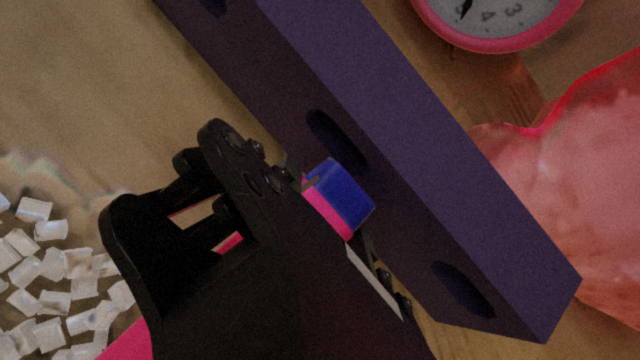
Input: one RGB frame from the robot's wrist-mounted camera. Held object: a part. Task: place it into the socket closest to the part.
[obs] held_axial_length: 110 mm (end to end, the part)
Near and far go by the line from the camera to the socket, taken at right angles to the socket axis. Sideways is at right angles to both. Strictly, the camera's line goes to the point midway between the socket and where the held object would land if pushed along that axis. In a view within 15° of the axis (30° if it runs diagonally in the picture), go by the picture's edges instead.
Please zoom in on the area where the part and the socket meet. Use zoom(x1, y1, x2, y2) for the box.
zoom(240, 60, 470, 290)
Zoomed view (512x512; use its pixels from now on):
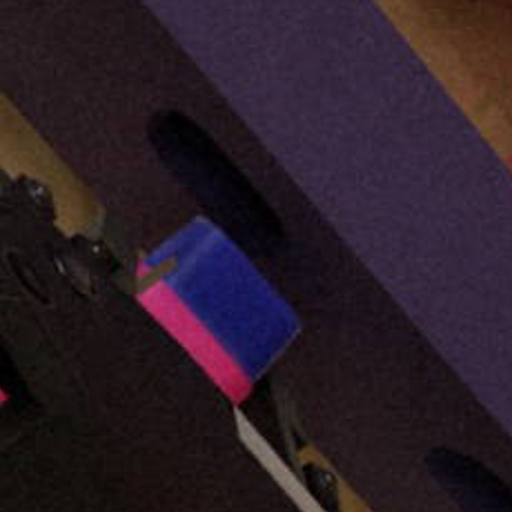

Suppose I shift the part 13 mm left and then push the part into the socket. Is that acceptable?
No. Swing the part's back end 14 degrees closer to the camera, pivoting on its leading end. Then make that move, and push it straight in.
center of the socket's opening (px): (216, 186)
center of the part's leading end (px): (249, 273)
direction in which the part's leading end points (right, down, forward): [0.72, -0.68, 0.15]
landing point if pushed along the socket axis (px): (275, 246)
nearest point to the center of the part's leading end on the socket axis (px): (188, 213)
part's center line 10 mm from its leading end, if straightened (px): (206, 318)
